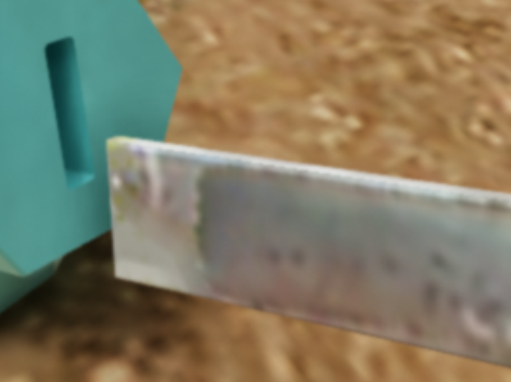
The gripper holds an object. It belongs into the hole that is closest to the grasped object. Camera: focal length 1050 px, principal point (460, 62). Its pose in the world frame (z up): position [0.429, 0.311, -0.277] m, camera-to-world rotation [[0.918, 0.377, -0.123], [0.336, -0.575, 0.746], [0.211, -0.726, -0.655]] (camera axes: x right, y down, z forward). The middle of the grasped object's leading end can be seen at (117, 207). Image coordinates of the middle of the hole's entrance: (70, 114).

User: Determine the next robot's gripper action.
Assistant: Roll the object 7 degrees counterclockwise, as seen from its tail end. Move the object 11 mm toward the top of the picture and 4 mm to the near side. Then push it straight in.
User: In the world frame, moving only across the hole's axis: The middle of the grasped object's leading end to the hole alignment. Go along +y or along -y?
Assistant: +y
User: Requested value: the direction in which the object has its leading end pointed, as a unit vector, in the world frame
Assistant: [-0.90, 0.08, -0.43]
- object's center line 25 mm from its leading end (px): (271, 236)
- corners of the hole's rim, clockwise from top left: (43, 44), (73, 35), (95, 178), (68, 191)
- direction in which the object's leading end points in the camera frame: [-0.89, -0.08, 0.45]
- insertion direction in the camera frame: [-0.88, -0.11, 0.46]
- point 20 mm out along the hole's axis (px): (184, 135)
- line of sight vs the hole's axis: 43 degrees
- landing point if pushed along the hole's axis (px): (71, 196)
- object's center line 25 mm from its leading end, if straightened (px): (268, 242)
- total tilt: 2 degrees
